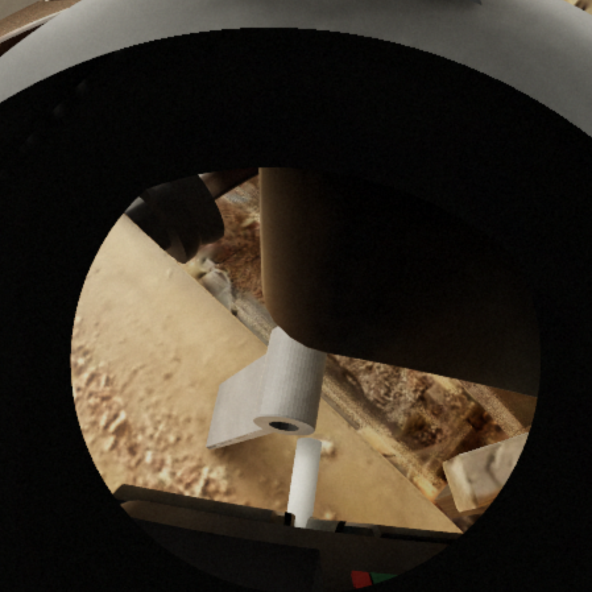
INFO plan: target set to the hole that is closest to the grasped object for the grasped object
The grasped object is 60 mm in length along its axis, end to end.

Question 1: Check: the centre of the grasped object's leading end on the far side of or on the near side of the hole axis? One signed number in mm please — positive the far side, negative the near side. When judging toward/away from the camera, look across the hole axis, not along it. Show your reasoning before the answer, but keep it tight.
Leading end at (309, 441), hole at (283, 426)
Gap along the axis ≈ 2.5 mm
Pushed straight in, it lands at (310, 434)
Its miss has a component of 3.2 px to the far side
Scale that way ≈ 0.85 px/mm
Offset = 3.2 / 0.85 = 3.8 mm
Answer: 3.8
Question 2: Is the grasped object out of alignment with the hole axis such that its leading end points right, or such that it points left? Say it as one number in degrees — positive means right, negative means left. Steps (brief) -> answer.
Leading end at (309, 441)
20 mm back along its center line: (300, 504)
If it were straight, that would be at (300, 504)
The difference has a component of 0.8 px right
At about 3.31 px/mm, that's 0.8 / 3.31 = 0.2 mm
Its tail end leans asin(0.2 / 20) = 1° that way, so its leading end points left
Answer: -1
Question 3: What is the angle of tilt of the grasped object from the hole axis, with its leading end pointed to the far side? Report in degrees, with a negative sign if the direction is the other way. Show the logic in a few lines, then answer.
If it were straight, the grasped object would be seen about 76° from end-on
It's seen about 73° from end-on
Its tail end leans 76 - 73 = 3° to the near side, so its leading end points to the far side
Answer: 3
